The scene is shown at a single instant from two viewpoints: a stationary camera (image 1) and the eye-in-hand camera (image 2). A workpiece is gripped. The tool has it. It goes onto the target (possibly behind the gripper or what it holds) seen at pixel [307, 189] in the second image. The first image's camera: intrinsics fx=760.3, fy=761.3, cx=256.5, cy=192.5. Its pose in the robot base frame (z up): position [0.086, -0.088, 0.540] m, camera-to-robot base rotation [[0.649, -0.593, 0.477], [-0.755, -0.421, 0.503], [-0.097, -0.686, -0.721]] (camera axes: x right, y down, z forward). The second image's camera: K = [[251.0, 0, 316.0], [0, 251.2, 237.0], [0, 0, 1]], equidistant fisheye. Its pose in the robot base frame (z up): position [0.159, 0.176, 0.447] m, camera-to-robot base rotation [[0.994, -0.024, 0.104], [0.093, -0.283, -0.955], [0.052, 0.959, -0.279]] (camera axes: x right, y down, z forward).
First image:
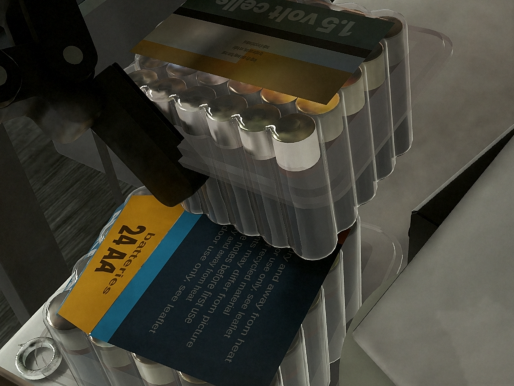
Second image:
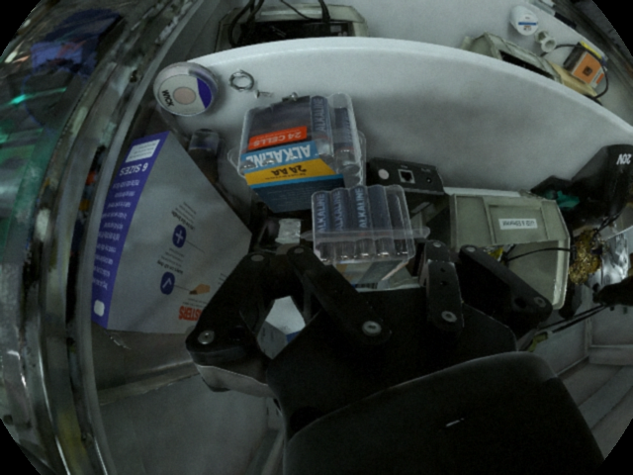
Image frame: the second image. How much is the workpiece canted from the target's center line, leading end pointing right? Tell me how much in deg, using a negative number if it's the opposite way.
0

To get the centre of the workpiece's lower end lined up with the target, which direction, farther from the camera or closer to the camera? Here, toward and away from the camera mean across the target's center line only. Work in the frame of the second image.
closer

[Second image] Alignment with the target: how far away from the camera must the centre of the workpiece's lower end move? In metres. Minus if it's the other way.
-0.009

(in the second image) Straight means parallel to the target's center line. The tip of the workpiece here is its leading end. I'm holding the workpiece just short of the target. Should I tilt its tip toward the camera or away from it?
Toward the camera.

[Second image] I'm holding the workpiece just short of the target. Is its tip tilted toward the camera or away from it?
Away from the camera.

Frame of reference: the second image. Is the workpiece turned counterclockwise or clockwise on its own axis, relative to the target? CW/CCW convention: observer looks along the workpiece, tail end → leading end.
clockwise

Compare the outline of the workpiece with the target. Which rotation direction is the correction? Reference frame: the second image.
Counterclockwise
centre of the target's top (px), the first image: (204, 257)
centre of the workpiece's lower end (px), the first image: (276, 166)
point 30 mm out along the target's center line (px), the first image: (187, 186)
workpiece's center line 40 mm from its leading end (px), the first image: (251, 53)
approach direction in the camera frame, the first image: [0.10, 0.69, 0.72]
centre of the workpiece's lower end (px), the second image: (353, 210)
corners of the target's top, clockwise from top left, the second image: (234, 171), (360, 151), (361, 204), (273, 214)
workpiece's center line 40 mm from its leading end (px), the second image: (358, 268)
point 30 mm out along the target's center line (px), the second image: (309, 231)
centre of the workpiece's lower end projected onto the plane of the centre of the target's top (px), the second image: (351, 191)
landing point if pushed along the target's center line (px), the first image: (280, 199)
